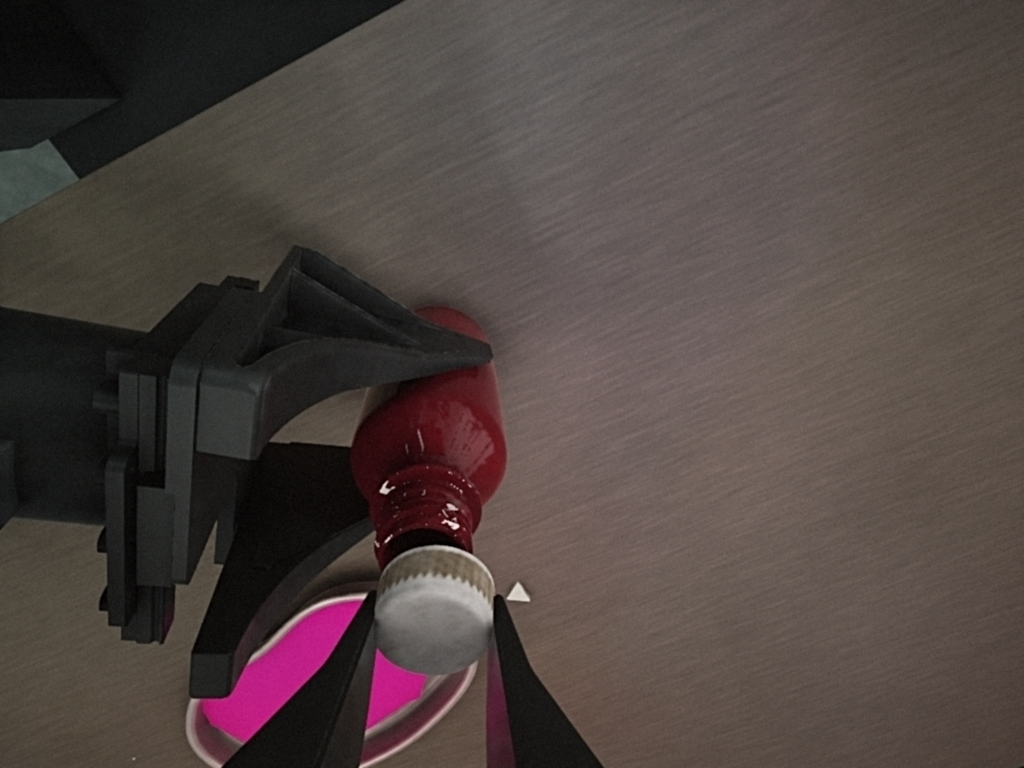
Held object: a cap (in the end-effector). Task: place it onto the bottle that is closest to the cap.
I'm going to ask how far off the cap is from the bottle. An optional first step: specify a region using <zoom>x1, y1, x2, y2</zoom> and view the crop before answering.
<zoom>310, 480, 550, 720</zoom>
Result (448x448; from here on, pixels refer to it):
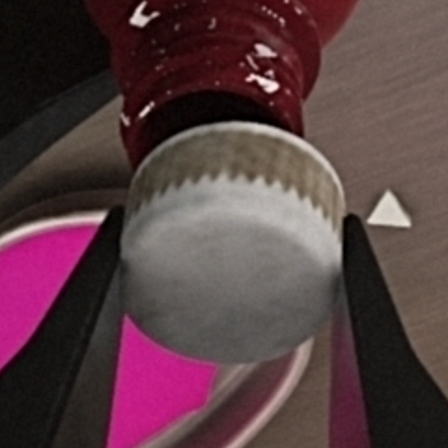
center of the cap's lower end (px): [237, 204]
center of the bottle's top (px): [211, 149]
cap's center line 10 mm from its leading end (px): [230, 260]
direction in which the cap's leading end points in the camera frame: [-0.03, -0.42, 0.91]
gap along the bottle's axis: 6.4 mm
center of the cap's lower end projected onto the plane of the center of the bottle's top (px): [238, 171]
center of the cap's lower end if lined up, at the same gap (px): [208, 181]
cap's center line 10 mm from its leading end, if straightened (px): [235, 261]
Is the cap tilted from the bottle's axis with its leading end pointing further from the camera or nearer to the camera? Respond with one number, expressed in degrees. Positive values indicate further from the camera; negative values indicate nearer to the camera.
+1
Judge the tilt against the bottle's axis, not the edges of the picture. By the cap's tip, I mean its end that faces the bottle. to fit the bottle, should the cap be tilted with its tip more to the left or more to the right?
left
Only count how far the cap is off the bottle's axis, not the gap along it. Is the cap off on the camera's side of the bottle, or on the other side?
the other side
